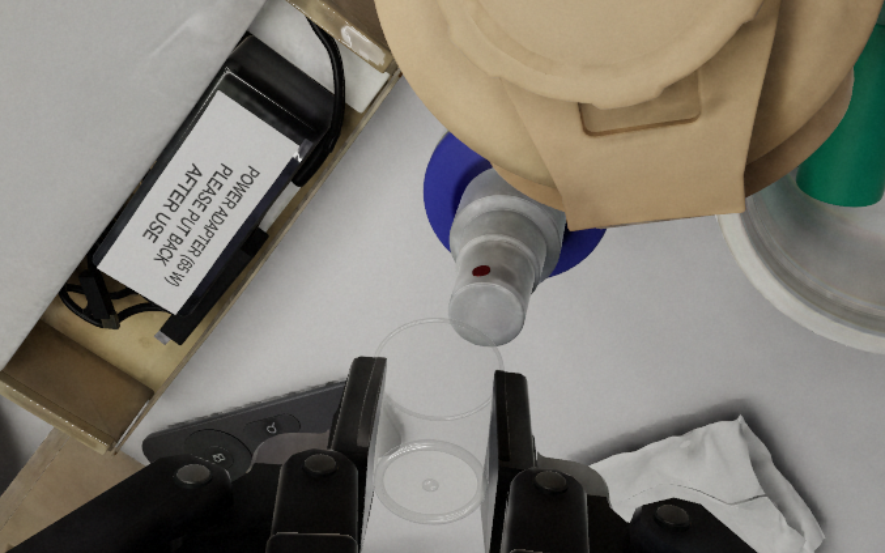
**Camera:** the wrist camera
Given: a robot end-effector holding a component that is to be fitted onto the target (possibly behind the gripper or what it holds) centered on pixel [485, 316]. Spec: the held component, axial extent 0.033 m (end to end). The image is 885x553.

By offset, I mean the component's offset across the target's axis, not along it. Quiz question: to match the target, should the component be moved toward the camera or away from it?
Toward it
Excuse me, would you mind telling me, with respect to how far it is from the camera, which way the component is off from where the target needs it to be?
Too far from the camera
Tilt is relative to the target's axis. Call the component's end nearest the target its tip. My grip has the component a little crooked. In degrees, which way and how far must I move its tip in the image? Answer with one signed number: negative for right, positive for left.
-8°
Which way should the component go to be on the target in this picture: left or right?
right
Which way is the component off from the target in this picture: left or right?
left
